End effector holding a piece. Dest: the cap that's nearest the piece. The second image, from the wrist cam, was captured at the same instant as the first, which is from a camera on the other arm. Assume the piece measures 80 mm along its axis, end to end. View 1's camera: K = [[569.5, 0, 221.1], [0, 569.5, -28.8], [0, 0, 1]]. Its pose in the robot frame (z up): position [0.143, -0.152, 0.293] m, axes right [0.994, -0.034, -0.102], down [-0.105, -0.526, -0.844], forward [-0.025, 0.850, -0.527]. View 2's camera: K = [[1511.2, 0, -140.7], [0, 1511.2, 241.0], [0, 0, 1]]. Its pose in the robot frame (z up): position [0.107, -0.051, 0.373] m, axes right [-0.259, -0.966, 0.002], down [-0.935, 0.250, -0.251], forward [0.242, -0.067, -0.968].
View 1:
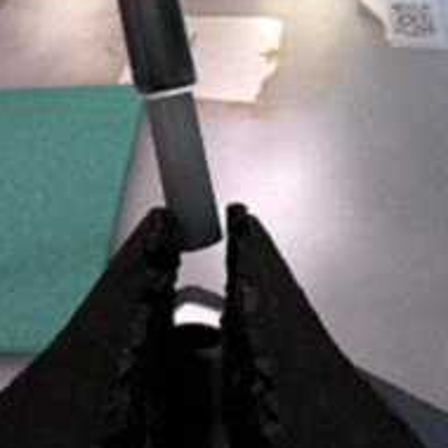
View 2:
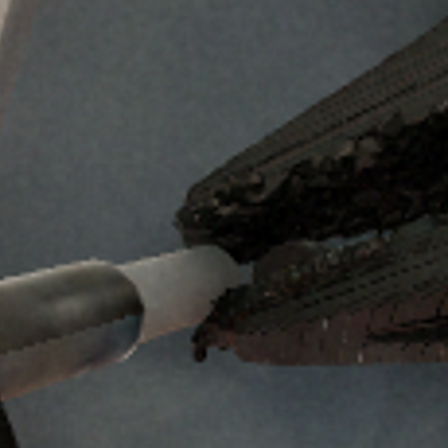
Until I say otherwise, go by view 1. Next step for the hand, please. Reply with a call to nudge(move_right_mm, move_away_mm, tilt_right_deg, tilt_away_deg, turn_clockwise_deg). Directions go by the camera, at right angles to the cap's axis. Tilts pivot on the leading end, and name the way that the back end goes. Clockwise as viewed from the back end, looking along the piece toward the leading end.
nudge(-0.2, -3.6, 15, -1, 0)
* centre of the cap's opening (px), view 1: (194, 336)
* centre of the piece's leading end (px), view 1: (199, 243)
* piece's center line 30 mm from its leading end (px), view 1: (160, 56)
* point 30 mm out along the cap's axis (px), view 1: (202, 126)
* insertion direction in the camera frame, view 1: [-0.03, 0.98, -0.19]
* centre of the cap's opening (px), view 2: (287, 282)
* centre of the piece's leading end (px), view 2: (208, 281)
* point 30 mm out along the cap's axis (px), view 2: (144, 247)
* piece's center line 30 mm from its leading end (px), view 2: (70, 320)
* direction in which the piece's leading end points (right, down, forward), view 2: [0.62, -0.11, 0.78]
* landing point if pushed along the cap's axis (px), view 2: (260, 293)
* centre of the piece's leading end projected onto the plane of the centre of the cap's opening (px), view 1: (195, 325)
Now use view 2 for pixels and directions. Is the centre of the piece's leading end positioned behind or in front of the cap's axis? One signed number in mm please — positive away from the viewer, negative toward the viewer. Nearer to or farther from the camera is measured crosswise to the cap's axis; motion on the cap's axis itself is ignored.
3.0
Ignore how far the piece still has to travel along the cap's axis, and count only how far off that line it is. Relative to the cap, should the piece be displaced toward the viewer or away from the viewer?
Toward the viewer
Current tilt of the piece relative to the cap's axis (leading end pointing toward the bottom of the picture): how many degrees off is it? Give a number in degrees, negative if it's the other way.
-13
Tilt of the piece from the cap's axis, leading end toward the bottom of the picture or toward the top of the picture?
up
